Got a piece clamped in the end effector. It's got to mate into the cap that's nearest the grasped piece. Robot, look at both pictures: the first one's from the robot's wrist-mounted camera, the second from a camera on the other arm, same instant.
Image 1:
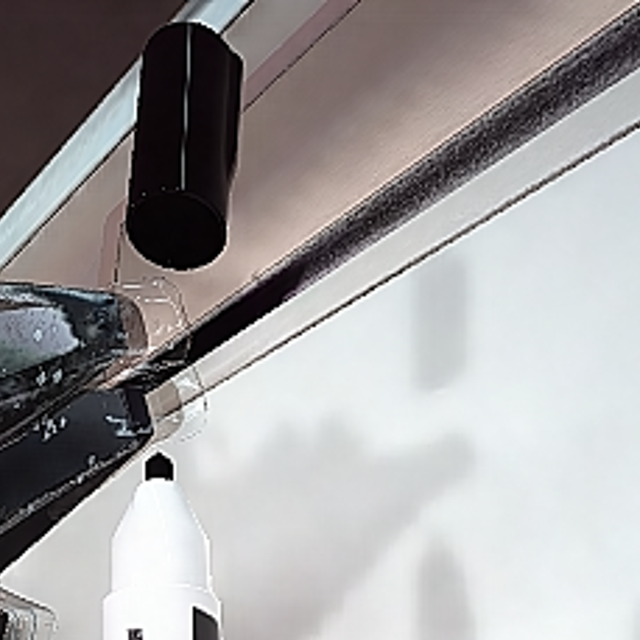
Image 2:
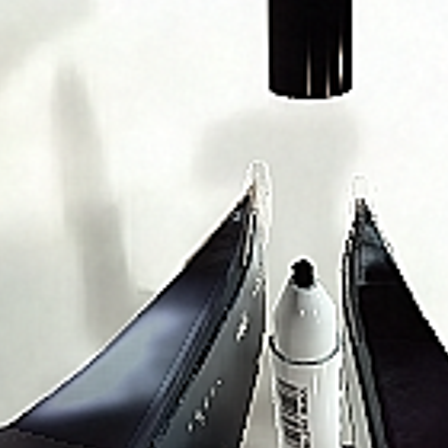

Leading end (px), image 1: (158, 451)
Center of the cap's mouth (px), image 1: (176, 232)
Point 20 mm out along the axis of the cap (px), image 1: (167, 348)
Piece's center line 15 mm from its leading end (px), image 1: (160, 550)
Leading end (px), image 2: (302, 258)
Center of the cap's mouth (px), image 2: (309, 87)
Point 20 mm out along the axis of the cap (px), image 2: (311, 189)
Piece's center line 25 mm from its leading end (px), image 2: (305, 346)
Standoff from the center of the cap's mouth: 35.2 mm
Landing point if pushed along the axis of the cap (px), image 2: (298, 88)
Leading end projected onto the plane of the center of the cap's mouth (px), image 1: (175, 243)
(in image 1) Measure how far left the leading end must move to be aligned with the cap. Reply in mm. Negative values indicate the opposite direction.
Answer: 0.0
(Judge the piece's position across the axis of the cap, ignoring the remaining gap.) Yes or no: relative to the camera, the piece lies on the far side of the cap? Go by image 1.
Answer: Yes
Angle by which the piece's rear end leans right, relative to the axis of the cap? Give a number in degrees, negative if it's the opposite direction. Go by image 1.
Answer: 5
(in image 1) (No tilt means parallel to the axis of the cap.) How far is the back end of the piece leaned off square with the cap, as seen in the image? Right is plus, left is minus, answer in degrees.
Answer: 5°
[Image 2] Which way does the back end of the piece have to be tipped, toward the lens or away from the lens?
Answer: Toward the lens
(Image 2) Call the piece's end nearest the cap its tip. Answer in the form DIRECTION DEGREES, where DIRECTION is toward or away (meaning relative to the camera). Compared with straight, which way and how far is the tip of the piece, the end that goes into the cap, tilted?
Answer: toward 5
